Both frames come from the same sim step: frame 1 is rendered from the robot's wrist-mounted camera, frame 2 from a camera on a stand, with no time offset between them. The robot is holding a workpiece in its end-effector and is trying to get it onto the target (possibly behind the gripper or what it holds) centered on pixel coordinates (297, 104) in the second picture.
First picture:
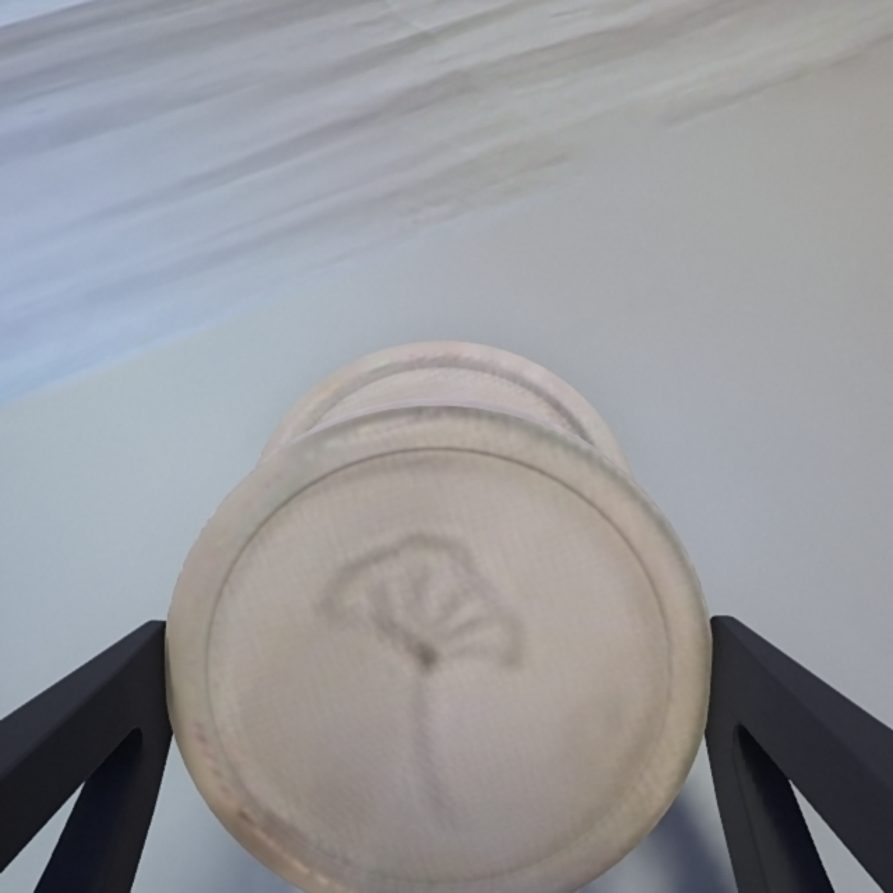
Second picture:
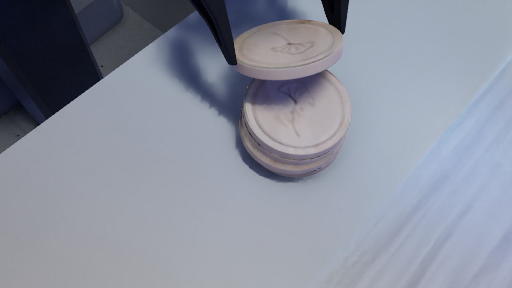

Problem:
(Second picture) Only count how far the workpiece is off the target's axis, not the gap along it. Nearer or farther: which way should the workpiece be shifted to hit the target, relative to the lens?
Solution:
Nearer
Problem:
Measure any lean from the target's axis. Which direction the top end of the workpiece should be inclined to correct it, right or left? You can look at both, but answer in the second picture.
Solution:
It should be inclined to the right.
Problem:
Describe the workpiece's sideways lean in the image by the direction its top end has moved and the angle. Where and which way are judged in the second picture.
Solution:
Left, 15.4°
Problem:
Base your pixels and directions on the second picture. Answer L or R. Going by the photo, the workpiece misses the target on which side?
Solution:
L
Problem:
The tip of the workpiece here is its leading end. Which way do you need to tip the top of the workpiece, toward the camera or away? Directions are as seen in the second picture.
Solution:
toward
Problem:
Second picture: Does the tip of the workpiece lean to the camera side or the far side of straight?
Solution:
It leans to the camera side, by 26.2°.
